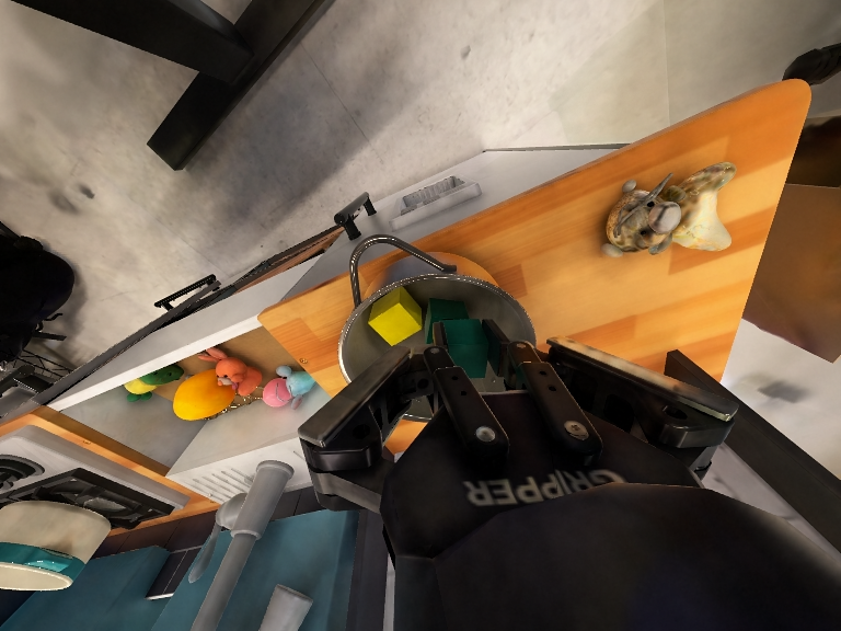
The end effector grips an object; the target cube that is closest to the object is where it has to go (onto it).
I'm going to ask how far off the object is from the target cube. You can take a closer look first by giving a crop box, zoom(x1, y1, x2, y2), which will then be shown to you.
zoom(400, 280, 520, 400)
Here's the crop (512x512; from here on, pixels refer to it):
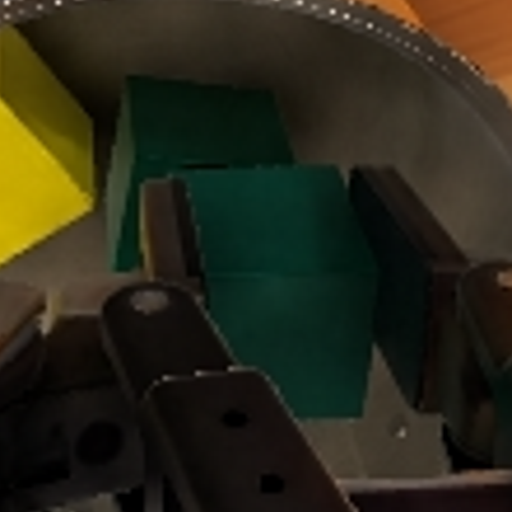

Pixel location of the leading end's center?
(245, 238)

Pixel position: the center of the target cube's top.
(202, 233)

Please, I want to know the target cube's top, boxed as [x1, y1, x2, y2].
[108, 155, 302, 303]

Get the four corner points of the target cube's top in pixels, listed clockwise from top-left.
(134, 155), (302, 173), (264, 303), (108, 288)

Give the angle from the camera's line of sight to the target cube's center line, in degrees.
38.1 deg

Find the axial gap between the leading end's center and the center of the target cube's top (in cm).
0.44 cm

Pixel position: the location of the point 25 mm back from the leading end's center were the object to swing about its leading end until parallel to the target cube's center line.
(269, 338)

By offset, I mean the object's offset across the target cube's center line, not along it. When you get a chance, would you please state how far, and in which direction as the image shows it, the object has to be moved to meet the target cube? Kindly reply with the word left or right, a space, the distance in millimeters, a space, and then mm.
left 7.3 mm

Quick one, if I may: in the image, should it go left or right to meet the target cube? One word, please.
left

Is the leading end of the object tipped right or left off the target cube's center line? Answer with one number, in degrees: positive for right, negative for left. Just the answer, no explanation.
-1.8

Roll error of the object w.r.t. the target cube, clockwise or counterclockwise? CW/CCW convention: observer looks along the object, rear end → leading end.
counterclockwise

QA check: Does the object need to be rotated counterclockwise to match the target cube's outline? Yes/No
No

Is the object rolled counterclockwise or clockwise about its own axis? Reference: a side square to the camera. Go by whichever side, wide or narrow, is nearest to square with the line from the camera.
clockwise
